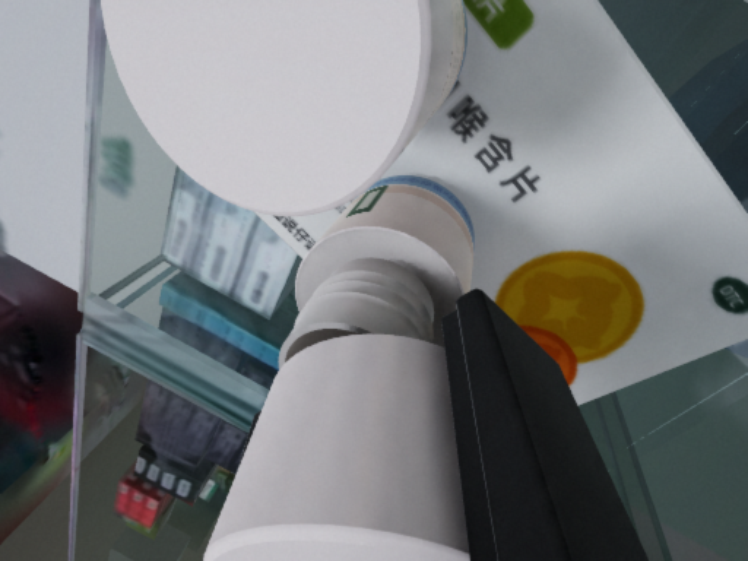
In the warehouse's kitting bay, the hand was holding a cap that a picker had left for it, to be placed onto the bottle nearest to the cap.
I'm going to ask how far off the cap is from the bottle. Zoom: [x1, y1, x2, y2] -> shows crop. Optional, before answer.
[190, 111, 640, 561]
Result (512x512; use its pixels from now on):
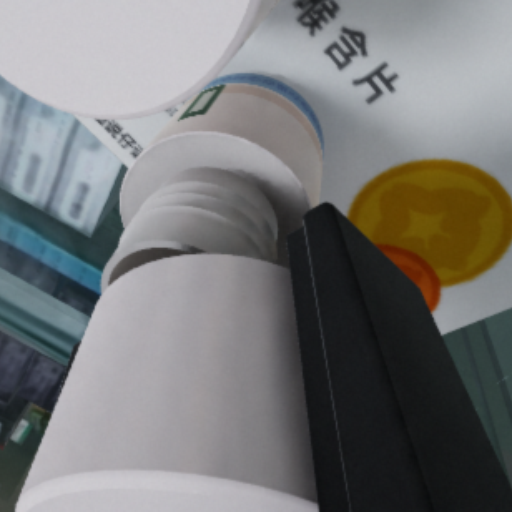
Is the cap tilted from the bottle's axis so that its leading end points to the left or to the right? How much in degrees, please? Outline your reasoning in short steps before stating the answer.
Leading end at (223, 348)
20 mm back along its center line: (207, 497)
If it were straight, that would be at (185, 484)
The difference has a component of 26.1 px to the right
At about 8.76 px/mm, that's 26.1 / 8.76 = 3.0 mm
Its back end leans asin(3.0 / 20) = 9° that way, so its leading end points to the left
So: Left, 9°
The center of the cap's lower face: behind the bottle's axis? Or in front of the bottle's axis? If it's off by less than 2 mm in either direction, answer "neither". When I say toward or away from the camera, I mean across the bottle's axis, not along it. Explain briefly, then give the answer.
Leading end at (223, 348), bottle at (176, 307)
Gap along the axis ≈ 3.8 mm
Pushed straight on, it lands at (229, 330)
Its miss has a component of 2.3 px away from the viewer
Scale that way ≈ 4.37 px/mm
Offset = 2.3 / 4.37 = 0.5 mm
So: neither
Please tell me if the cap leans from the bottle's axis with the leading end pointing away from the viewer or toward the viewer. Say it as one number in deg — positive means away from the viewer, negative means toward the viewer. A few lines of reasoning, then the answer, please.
If it were straight, the cap would be seen about 51° from end-on
It's seen about 56° from end-on
Its back end leans 56 - 51 = 5° away from the viewer, so its leading end points toward the viewer
So: -5
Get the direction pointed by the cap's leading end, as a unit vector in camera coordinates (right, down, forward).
[0.12, -0.60, 0.79]
